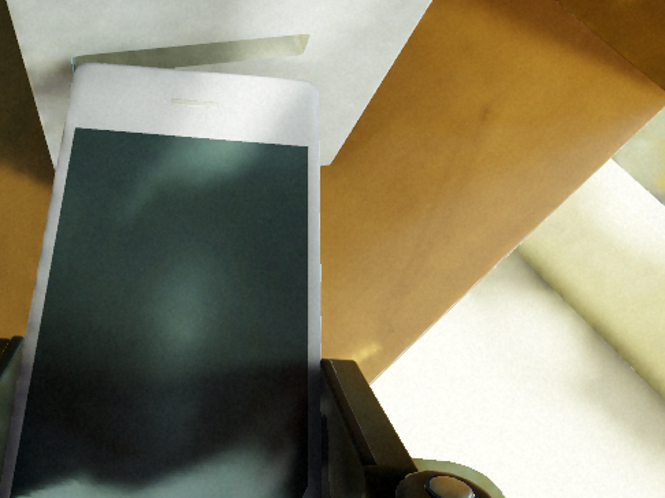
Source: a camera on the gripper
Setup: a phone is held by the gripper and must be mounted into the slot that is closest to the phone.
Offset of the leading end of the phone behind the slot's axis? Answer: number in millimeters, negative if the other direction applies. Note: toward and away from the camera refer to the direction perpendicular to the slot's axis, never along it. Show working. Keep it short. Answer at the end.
Leading end at (197, 77), slot at (192, 55)
Gap along the axis ≈ 7.1 mm
Pushed straight in, it lands at (192, 49)
Its miss has a component of 5.8 px toward the viewer
Scale that way ≈ 2.35 px/mm
Offset = 5.8 / 2.35 = 2.5 mm
Answer: -2.5

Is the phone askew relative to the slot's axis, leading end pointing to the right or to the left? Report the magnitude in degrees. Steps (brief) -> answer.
Leading end at (197, 77)
50 mm back along its center line: (178, 312)
If it were straight, that would be at (240, 309)
The difference has a component of 62.1 px to the left
At about 5.44 px/mm, that's 62.1 / 5.44 = 11.4 mm
Its back end leans asin(11.4 / 50) = 13° that way, so its leading end points to the right
Answer: right, 13°

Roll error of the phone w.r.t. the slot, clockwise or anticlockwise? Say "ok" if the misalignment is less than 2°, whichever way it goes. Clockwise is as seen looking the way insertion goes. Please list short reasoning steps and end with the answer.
Across its leading end, its midline runs from (82, 66) to (313, 87)
Matched to the slot, that would run from (82, 65) to (312, 88)
So it's rolled about 1° anticlockwise
Answer: ok

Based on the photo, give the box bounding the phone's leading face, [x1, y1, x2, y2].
[80, 57, 317, 95]

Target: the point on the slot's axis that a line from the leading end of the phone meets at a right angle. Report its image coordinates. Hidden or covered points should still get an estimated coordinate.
(197, 82)

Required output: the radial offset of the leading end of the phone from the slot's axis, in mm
2.5 mm
